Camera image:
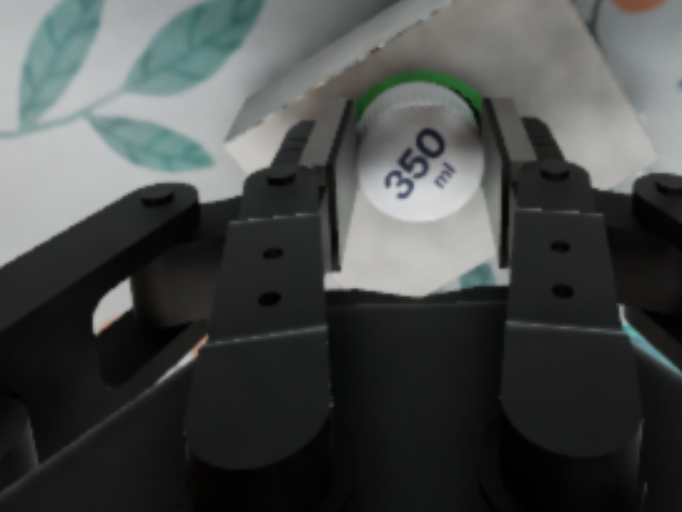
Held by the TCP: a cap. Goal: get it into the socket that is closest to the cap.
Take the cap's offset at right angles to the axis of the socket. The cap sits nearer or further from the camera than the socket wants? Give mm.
Nearer, 2.5 mm.
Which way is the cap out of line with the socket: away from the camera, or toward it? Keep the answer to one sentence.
It is out of line toward the camera.
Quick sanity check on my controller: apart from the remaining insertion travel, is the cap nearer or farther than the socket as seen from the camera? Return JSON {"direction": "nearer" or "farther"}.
{"direction": "nearer"}
